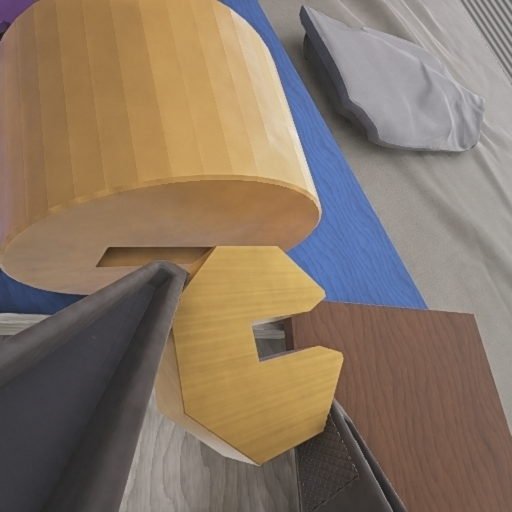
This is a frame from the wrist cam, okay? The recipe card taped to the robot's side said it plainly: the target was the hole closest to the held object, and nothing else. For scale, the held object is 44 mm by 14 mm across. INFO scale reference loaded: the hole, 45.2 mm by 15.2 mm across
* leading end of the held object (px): x=234, y=255
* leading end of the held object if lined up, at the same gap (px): x=186, y=279
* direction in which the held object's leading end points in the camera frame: [-0.22, -0.94, 0.26]
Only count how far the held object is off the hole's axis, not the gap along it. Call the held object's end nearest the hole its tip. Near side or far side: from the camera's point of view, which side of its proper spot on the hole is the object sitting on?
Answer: Near side
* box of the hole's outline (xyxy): [94, 246, 254, 267]
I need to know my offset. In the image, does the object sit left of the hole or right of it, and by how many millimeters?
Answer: Right of it, 14.0 mm
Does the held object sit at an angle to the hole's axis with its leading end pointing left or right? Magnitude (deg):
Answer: 1° right
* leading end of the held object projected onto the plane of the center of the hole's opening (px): x=228, y=228
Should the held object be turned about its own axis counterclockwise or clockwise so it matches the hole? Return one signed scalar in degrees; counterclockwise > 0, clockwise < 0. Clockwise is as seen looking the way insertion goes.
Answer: -2
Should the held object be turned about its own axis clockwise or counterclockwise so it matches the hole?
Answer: clockwise
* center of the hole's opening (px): x=182, y=256
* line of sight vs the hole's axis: 72°
